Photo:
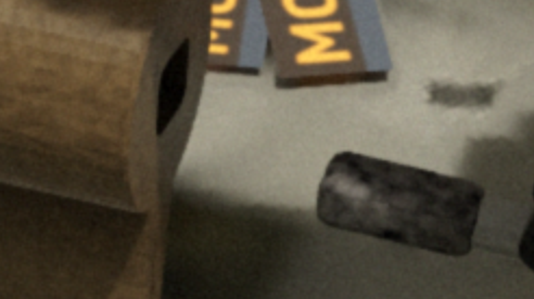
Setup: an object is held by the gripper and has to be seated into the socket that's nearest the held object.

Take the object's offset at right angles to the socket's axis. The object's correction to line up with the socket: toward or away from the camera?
Away

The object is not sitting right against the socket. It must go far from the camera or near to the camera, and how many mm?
Far from the camera, by 2.5 mm.

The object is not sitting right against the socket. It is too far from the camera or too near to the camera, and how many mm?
Too near to the camera, by 2.5 mm.

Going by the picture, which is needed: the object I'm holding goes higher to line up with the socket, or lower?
higher

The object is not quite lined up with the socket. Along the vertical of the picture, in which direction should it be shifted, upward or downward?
Upward

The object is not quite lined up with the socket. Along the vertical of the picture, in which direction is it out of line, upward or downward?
Downward
